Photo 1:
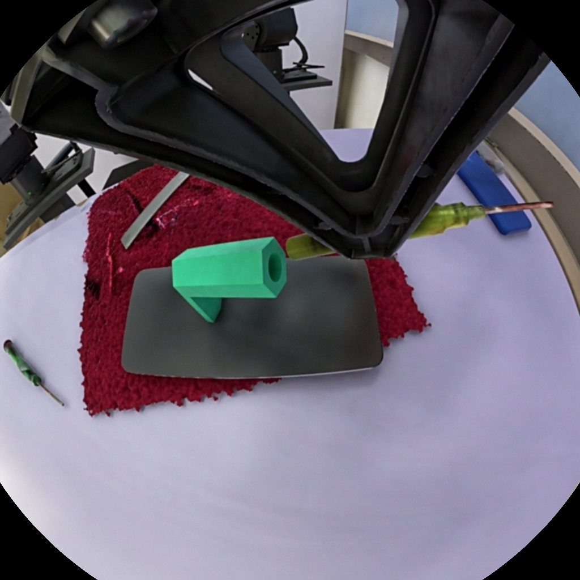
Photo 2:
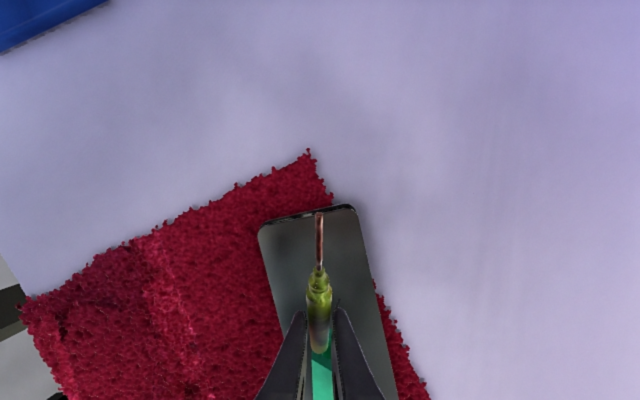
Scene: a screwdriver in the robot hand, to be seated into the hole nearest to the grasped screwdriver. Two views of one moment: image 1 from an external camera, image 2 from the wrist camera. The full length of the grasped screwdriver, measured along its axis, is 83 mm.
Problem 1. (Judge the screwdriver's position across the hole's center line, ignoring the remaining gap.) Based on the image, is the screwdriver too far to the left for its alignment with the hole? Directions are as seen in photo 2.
Yes

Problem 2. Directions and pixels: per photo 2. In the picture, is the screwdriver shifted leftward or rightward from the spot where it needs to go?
It's shifted leftward.

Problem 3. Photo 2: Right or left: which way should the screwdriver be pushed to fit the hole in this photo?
It should be pushed to the right.

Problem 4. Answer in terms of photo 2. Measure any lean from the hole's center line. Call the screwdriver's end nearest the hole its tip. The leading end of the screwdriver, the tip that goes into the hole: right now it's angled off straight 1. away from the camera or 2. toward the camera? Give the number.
1

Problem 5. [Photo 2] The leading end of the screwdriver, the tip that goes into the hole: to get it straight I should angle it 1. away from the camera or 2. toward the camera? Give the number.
2

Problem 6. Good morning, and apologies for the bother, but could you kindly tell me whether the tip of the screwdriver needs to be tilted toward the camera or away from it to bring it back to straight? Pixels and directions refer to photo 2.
Toward

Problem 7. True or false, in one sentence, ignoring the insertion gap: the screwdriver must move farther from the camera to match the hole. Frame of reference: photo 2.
True, it must move farther from the camera.
